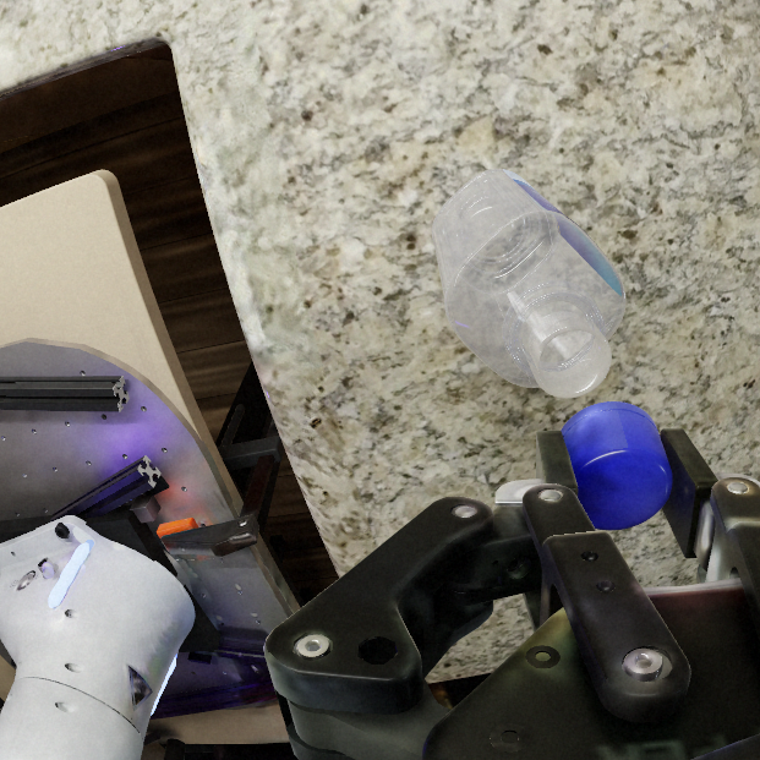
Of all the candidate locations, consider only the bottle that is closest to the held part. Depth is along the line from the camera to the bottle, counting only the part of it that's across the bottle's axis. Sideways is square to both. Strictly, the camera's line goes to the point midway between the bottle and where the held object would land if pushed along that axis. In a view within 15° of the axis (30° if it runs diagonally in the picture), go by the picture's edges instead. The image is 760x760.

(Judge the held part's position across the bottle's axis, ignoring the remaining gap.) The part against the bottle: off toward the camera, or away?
away

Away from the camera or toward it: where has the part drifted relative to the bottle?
Away from it

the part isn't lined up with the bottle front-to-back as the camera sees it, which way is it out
back, away from the camera

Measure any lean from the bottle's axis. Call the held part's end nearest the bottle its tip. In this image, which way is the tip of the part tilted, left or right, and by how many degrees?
Right, 8 degrees
